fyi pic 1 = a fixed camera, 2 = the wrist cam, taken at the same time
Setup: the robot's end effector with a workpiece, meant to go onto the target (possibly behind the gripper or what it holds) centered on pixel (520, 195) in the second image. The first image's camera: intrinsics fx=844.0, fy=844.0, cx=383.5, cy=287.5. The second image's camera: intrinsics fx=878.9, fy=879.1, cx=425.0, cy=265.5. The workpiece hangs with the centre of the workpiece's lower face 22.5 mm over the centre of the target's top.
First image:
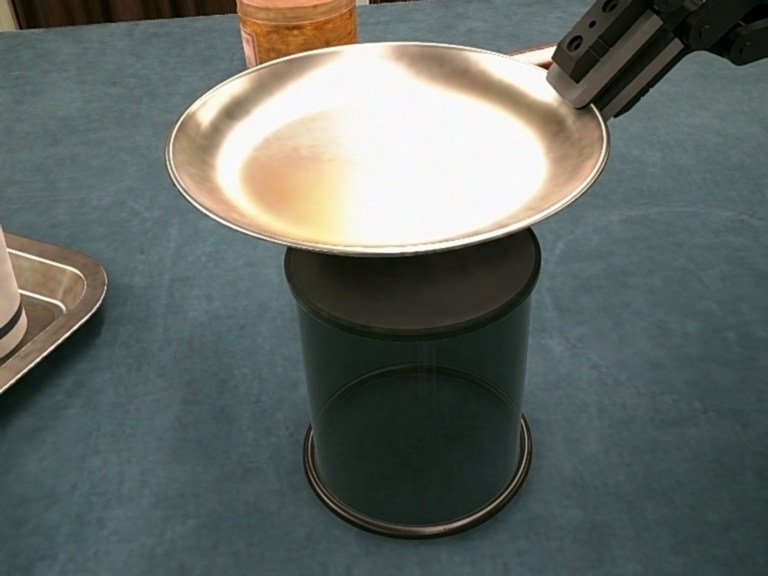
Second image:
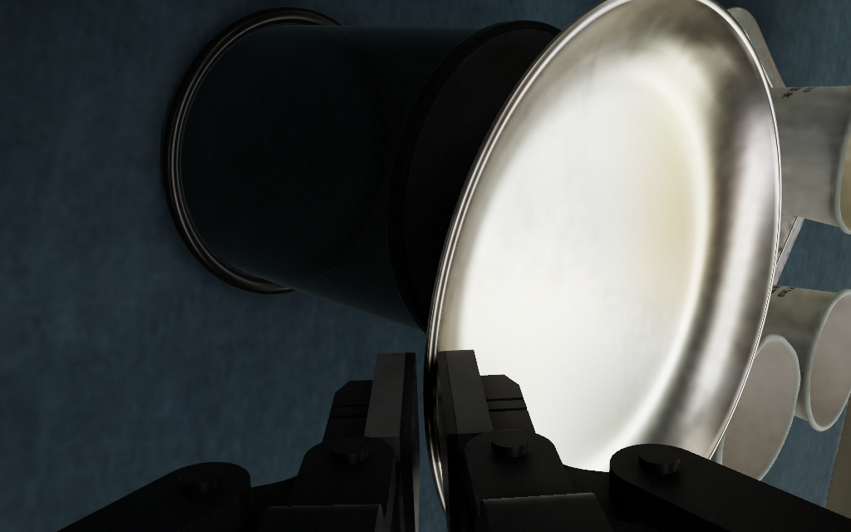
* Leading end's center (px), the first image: [387, 162]
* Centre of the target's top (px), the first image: [411, 249]
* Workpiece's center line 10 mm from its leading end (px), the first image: [386, 135]
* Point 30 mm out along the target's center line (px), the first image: [409, 169]
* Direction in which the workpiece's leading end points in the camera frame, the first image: [0.04, 0.79, 0.61]
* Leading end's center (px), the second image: [595, 289]
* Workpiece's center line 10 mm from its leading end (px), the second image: [631, 299]
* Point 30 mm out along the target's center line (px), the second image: [624, 216]
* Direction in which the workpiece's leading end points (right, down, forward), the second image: [-0.70, -0.21, 0.68]
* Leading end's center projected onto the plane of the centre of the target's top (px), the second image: [522, 269]
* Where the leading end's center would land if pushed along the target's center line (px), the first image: [390, 219]
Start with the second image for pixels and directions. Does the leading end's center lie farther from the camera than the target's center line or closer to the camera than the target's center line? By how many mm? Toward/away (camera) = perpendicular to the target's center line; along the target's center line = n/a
Farther, 8.0 mm
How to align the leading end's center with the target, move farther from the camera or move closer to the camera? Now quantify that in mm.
Closer, 8.0 mm
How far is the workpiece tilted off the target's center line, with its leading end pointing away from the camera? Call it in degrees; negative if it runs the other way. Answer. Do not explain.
0.7
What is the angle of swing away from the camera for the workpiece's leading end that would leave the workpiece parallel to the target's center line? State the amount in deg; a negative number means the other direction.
-0.7
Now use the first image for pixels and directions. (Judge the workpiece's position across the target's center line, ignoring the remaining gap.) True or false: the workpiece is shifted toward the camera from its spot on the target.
False
